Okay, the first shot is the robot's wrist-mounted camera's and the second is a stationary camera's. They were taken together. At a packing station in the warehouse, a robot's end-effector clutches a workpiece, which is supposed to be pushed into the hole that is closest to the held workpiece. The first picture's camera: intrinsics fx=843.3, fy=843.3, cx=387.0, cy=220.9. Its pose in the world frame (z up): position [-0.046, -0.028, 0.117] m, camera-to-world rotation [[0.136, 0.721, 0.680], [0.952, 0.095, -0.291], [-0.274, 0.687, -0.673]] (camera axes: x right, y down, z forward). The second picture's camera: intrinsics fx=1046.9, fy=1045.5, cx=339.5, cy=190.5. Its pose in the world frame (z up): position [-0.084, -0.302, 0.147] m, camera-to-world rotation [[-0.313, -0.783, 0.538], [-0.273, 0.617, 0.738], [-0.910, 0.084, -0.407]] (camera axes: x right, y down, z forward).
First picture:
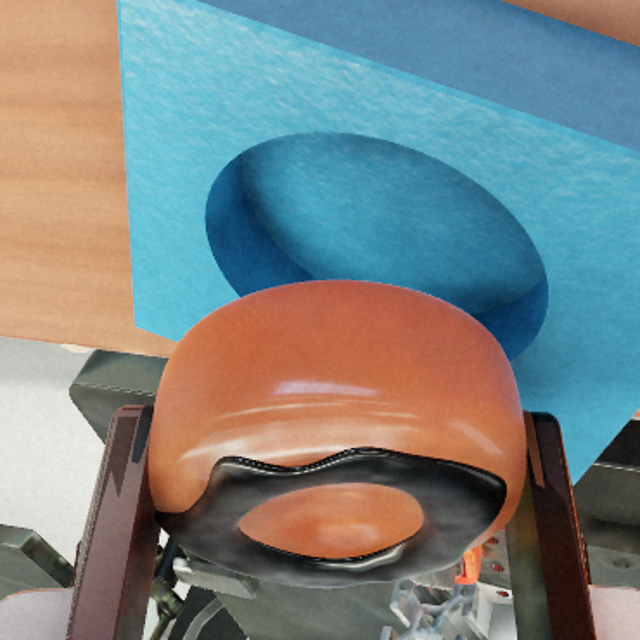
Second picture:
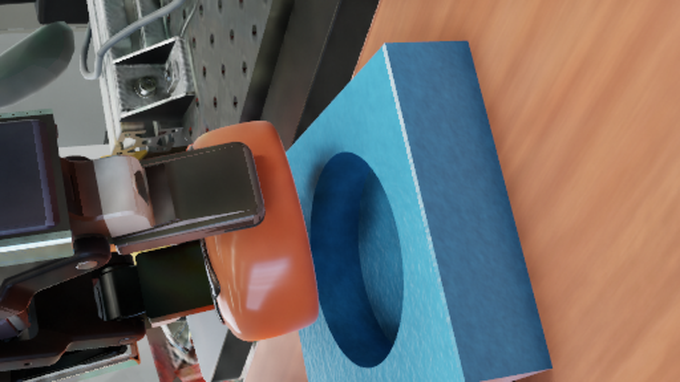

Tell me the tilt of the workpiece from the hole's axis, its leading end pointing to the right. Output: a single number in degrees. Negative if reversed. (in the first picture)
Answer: -17.1

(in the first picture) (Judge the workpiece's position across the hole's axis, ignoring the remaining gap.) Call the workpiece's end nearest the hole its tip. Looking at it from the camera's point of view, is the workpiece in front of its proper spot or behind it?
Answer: behind

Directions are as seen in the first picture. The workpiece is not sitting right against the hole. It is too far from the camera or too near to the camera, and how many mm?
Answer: Too far from the camera, by 13 mm.
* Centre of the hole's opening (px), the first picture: (370, 272)
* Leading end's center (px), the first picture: (340, 382)
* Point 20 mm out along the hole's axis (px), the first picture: (333, 365)
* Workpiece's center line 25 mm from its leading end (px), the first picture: (338, 522)
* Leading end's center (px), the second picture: (294, 220)
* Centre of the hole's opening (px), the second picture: (352, 259)
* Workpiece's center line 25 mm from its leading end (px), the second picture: (207, 241)
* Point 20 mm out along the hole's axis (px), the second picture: (286, 267)
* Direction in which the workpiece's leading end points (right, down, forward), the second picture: [0.96, -0.23, 0.14]
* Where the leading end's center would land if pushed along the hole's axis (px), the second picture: (341, 215)
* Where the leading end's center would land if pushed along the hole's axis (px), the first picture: (364, 319)

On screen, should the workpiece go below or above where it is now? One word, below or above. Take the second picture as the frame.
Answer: below

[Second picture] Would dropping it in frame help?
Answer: Yes

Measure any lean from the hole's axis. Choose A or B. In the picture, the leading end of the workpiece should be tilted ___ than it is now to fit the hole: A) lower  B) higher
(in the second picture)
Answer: A
